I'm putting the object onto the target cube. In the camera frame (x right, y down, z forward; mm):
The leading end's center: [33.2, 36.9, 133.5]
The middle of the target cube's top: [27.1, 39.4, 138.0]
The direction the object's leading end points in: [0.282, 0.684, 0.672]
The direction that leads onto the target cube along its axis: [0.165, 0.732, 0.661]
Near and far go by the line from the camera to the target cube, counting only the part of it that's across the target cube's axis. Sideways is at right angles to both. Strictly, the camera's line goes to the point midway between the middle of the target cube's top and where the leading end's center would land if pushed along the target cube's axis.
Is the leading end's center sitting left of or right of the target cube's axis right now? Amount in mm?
Right, 7 mm
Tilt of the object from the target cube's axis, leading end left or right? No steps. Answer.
Right
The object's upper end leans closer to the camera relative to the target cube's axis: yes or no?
Yes
